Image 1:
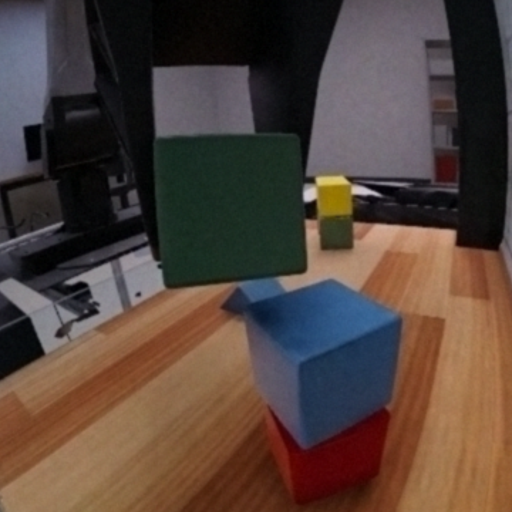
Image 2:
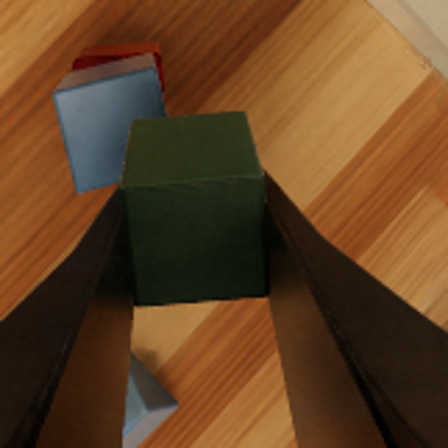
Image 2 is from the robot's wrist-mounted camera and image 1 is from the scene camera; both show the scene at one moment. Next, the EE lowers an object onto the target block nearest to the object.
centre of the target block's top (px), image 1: (319, 310)
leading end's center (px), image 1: (227, 272)
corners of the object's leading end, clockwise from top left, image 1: (165, 271), (268, 260), (310, 274), (164, 291)
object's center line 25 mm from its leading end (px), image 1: (219, 165)
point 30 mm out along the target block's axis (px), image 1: (313, 185)
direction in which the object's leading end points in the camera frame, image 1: [0.07, 0.99, 0.11]
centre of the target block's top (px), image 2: (115, 130)
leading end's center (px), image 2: (192, 164)
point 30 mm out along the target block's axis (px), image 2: (110, 171)
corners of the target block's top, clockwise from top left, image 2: (50, 91), (155, 66), (179, 168), (75, 196)
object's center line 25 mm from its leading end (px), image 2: (196, 231)
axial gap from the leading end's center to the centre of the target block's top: 11.4 mm
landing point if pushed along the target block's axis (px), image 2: (188, 150)
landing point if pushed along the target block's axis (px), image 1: (233, 315)
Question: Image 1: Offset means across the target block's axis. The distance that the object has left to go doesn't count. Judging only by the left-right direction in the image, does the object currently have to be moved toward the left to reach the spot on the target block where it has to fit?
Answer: No
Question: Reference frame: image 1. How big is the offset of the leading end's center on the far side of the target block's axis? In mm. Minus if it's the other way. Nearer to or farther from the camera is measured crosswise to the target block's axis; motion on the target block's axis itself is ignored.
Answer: 1.9
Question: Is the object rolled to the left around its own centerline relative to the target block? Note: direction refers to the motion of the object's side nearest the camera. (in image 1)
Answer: yes
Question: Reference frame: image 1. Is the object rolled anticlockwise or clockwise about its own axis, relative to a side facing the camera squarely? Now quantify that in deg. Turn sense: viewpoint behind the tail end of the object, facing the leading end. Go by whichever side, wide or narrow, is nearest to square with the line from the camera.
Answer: anticlockwise, 9 deg
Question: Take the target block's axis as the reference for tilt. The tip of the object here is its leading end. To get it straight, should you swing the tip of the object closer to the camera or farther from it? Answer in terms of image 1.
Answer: farther
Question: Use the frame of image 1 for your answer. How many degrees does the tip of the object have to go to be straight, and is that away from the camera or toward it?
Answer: 13°, away from the camera
